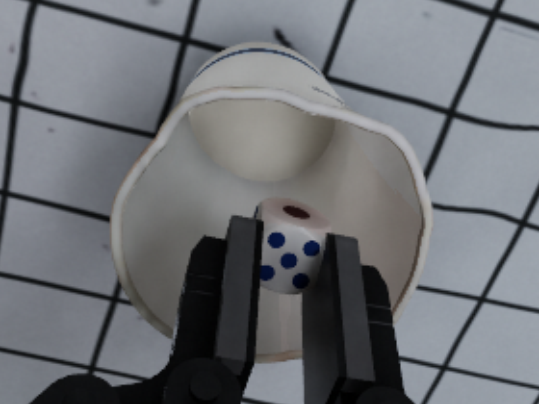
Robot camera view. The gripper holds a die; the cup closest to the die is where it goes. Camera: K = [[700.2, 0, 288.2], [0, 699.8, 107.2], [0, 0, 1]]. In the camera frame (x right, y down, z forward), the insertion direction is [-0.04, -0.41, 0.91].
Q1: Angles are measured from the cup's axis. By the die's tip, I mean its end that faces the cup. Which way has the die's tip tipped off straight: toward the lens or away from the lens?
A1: Away from the lens, by 10°.

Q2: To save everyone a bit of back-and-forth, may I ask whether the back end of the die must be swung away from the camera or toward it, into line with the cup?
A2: Away

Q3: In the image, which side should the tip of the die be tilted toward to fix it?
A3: Right

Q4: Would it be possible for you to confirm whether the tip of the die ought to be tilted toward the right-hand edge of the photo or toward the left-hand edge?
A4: It ought to be tilted toward the right-hand edge.

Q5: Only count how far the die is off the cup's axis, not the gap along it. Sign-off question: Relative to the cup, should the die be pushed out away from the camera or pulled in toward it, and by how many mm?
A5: Out away from the camera, 4.0 mm

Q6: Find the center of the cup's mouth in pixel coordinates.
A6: (278,238)

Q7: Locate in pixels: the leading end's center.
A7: (283,229)

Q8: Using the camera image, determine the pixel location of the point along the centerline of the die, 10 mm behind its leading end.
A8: (286,248)

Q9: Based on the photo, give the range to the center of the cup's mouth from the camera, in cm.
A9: 17.0 cm

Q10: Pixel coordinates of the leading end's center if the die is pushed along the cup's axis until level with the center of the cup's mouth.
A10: (282,223)

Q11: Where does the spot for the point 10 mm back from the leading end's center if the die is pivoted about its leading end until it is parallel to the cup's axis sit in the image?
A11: (284,255)
